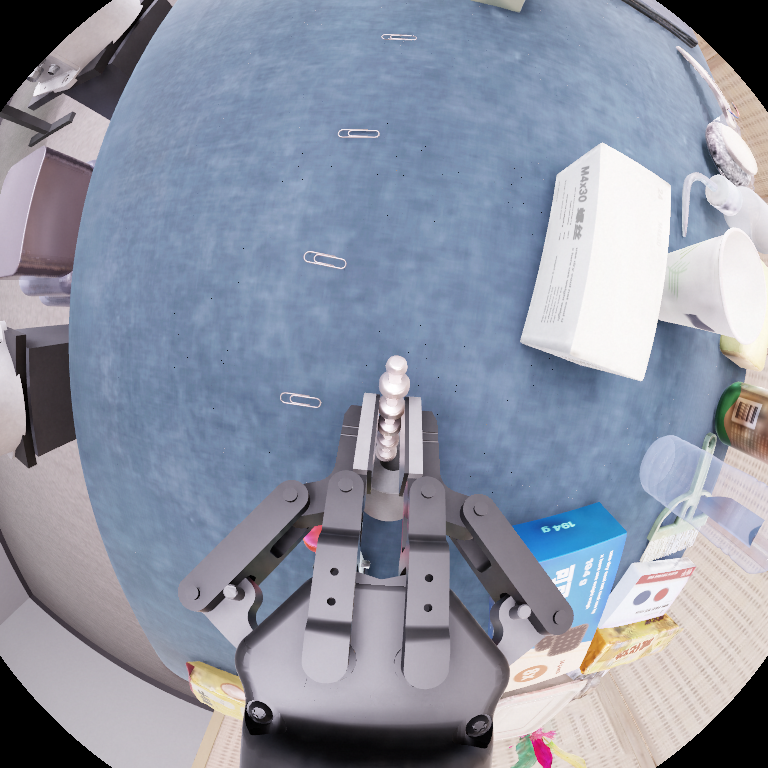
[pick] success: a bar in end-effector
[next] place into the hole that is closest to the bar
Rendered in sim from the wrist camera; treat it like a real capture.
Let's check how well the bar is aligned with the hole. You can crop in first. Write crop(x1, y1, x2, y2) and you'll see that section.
crop(330, 390, 430, 490)
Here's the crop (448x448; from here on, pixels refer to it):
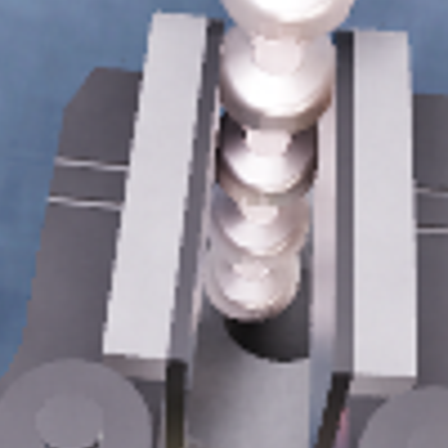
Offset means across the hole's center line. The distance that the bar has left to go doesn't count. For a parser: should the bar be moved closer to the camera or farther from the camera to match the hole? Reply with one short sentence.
It should be moved closer to the camera.
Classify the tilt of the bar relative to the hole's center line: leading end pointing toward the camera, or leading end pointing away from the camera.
away
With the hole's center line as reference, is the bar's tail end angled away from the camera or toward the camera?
toward
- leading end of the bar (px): [250, 279]
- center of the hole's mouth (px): [281, 312]
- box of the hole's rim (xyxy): [222, 264, 339, 362]
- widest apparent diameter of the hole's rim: 117 px
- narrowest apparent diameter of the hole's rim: 97 px
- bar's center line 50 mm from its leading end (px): [275, 70]
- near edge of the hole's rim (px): [275, 362]
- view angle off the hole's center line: 33°
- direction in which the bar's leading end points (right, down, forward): [-0.04, 0.57, 0.82]
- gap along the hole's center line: 4.2 mm
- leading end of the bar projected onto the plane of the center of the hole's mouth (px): [248, 298]
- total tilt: 12°
